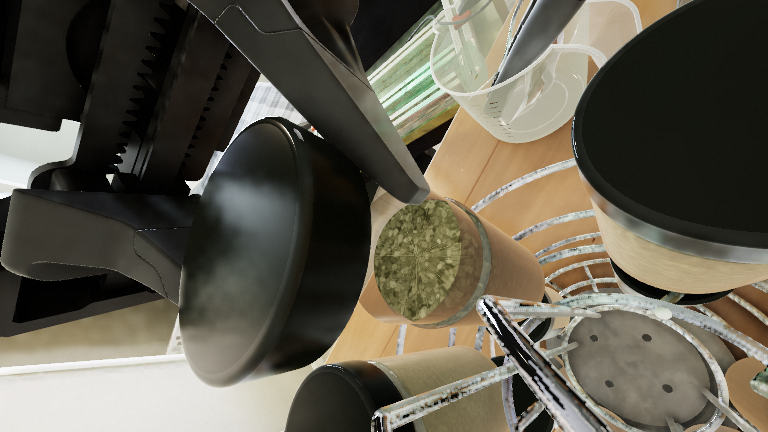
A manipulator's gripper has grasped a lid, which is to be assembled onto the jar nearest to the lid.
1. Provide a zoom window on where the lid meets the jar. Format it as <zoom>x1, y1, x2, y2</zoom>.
<zoom>120, 32, 520, 432</zoom>
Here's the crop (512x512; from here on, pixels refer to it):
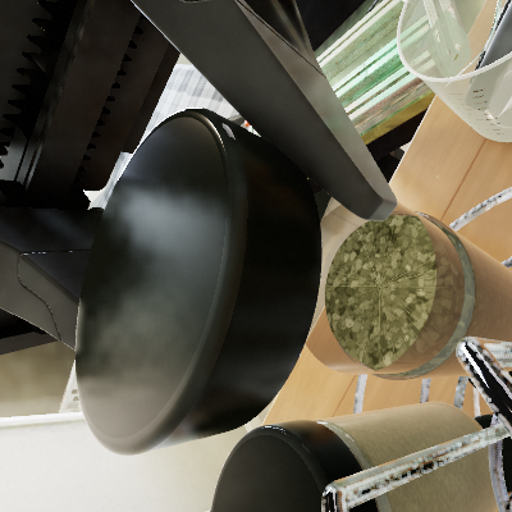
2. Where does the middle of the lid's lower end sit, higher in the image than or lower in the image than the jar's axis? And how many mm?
Lower, 5.5 mm
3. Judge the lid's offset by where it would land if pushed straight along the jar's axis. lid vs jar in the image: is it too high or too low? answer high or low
low
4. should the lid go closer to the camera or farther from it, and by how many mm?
closer to the camera, 1.2 mm
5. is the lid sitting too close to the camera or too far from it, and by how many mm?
too far from the camera, 1.2 mm
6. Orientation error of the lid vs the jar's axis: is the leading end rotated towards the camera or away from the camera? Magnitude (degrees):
Away, 3.8 degrees
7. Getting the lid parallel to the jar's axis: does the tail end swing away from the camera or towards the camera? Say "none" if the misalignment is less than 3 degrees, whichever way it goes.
Away
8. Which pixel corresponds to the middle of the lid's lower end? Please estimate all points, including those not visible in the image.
[218, 274]
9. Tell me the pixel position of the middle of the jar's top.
[379, 286]
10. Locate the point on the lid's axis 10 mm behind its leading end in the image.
[153, 264]
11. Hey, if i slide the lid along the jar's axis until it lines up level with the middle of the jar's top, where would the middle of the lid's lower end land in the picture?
[370, 307]
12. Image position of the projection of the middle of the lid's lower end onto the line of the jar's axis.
[232, 241]
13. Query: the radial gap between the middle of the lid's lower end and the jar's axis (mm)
5.7 mm
